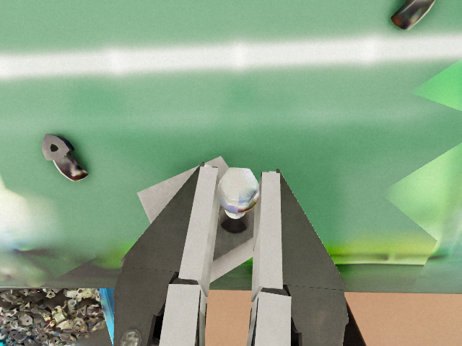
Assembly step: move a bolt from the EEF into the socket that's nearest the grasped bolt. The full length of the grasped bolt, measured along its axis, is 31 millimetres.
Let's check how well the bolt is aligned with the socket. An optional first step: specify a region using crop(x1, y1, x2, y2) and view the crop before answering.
crop(170, 120, 300, 250)
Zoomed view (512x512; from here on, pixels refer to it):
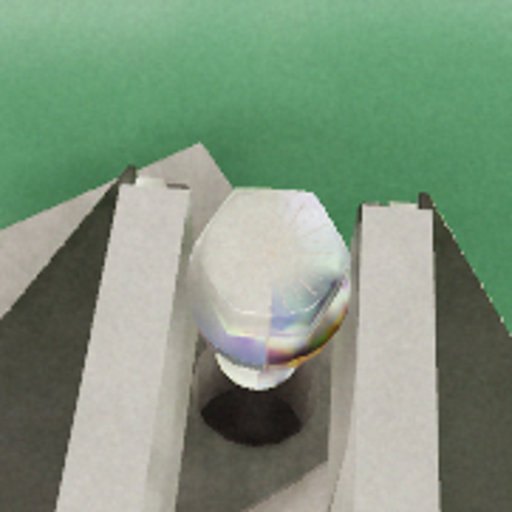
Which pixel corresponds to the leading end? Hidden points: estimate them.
(258,348)
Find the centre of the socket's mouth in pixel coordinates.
(256,384)
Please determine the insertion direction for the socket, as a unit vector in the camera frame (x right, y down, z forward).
[-0.05, 0.55, 0.83]
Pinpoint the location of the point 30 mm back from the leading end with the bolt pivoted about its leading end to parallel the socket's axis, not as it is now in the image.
(278,199)
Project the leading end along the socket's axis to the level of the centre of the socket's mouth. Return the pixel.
(253,386)
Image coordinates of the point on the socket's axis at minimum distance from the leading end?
(261,347)
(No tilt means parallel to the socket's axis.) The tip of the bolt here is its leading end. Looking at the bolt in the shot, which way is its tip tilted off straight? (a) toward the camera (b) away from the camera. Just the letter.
b
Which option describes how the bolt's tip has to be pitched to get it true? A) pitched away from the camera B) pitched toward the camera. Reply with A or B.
B
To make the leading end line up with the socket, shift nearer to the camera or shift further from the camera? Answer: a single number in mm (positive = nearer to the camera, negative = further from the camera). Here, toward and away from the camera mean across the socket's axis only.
-0.3
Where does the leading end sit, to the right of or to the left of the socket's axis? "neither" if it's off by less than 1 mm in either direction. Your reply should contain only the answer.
neither
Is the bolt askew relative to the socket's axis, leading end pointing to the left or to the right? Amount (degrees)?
0 degrees
